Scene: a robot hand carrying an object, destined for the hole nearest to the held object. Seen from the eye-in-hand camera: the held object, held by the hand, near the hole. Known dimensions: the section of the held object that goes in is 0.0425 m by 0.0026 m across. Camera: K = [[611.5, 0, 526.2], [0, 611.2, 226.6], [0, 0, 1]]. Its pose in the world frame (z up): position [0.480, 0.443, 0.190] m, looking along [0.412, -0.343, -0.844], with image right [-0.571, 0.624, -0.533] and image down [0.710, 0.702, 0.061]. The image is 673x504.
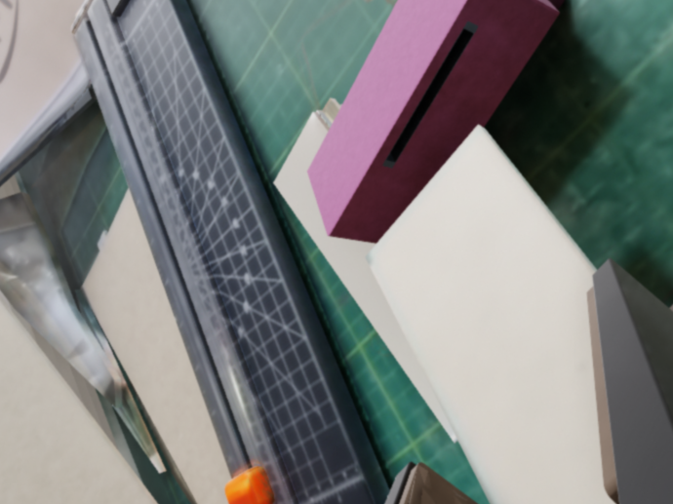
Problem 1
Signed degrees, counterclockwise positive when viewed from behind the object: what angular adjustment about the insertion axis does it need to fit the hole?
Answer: +10.8
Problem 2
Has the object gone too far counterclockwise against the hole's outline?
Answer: No
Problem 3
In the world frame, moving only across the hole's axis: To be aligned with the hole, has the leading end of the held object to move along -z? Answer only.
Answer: Yes
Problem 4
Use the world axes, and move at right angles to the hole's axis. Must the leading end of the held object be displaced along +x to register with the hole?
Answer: No
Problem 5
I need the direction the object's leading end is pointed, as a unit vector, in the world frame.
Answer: [0.06, -0.96, -0.27]
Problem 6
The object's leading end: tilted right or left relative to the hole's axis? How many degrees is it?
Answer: Left, 4.9°
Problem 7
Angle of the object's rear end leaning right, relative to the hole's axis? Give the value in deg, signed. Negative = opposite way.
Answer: +4.9
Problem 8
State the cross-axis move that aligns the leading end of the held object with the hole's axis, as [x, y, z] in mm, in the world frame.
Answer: [-8.3, 2.9, -8.5]
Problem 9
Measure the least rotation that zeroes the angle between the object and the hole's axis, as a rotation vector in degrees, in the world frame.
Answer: [4, 1, -3]
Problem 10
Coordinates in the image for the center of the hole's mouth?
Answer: (427, 99)
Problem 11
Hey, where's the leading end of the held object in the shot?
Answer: (421, 193)
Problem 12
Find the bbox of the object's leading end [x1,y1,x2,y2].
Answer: [368, 121, 478, 258]
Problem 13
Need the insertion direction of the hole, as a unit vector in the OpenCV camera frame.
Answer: [-0.42, -0.68, 0.60]
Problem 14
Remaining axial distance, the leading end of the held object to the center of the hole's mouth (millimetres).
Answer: 32.1 mm
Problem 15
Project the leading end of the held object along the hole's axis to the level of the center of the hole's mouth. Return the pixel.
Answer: (383, 114)
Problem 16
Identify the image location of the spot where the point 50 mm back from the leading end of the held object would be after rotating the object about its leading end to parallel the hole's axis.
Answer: (507, 371)
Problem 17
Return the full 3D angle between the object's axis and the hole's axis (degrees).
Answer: 5.0°
